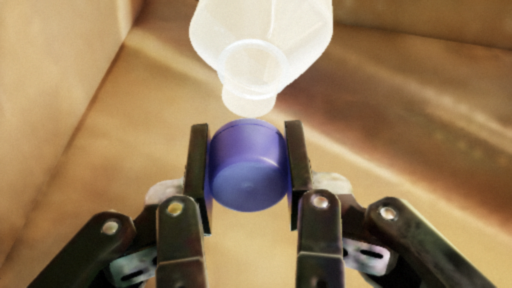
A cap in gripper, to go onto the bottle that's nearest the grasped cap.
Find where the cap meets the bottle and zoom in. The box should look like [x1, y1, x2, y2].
[150, 20, 360, 230]
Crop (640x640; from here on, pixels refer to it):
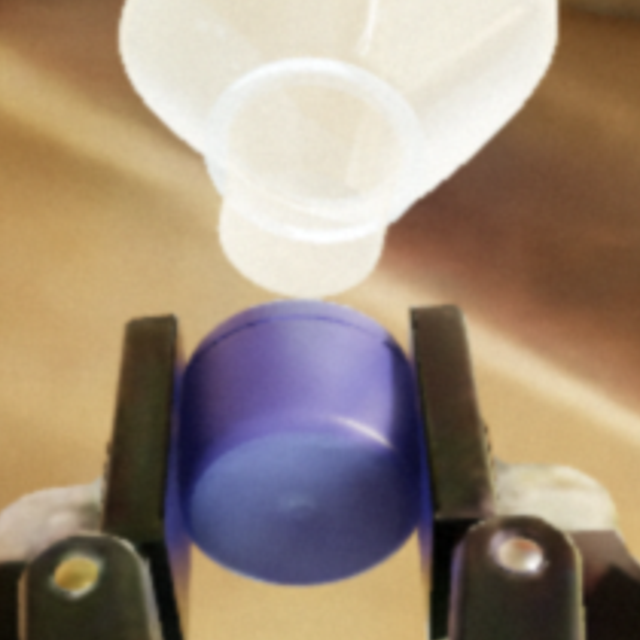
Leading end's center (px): (298, 387)
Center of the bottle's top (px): (300, 237)
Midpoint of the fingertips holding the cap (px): (298, 364)
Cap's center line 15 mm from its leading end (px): (300, 470)
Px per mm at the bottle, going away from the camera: 5.4
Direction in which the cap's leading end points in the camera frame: [-0.03, -0.65, 0.76]
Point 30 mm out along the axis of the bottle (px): (273, 395)
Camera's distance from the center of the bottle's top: 18.3 cm
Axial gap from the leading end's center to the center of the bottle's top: 27 mm
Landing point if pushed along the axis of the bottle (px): (319, 248)
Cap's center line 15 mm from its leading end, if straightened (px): (284, 479)

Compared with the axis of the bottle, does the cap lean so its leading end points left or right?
Left

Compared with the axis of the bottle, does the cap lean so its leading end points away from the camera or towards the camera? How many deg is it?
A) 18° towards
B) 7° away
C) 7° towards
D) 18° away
B

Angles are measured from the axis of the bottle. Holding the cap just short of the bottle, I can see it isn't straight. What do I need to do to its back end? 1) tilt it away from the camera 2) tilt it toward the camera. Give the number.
1

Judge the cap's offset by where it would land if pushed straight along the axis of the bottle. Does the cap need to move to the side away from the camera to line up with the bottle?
No

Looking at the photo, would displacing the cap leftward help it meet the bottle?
Yes

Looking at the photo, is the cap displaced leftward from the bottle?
No
